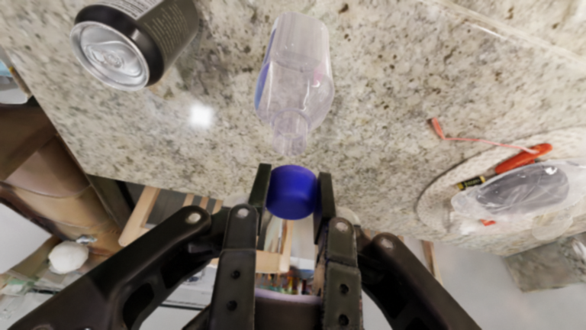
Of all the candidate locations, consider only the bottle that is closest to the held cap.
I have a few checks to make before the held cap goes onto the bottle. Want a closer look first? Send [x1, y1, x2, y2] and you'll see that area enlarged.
[200, 100, 350, 250]
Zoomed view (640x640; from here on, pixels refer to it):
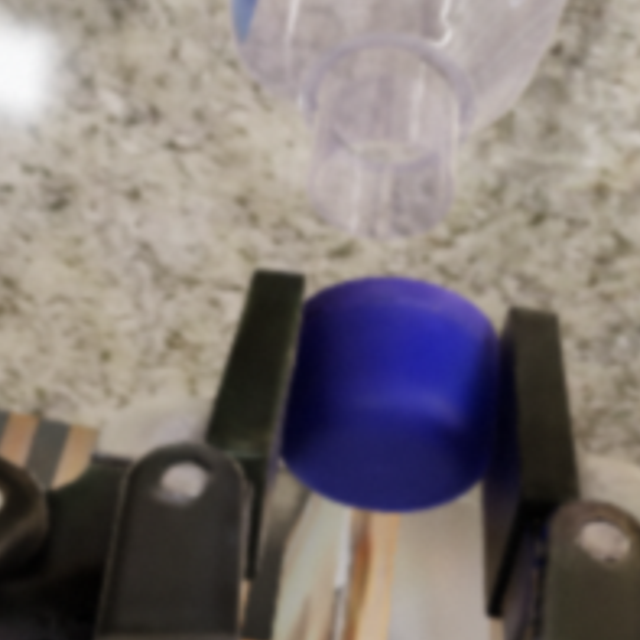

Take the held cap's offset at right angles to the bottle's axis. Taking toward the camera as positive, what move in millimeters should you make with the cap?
-2.4 mm

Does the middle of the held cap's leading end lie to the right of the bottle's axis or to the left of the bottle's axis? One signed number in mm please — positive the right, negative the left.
4.2

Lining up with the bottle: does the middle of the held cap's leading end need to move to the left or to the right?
left
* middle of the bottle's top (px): (379, 189)
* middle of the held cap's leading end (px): (393, 345)
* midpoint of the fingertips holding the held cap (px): (394, 342)
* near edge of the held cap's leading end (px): (401, 276)
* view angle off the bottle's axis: 44.8°
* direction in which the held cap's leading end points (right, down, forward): [0.08, -0.75, 0.65]
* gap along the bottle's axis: 33.6 mm
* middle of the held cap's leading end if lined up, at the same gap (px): (364, 352)
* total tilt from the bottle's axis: 1.3°
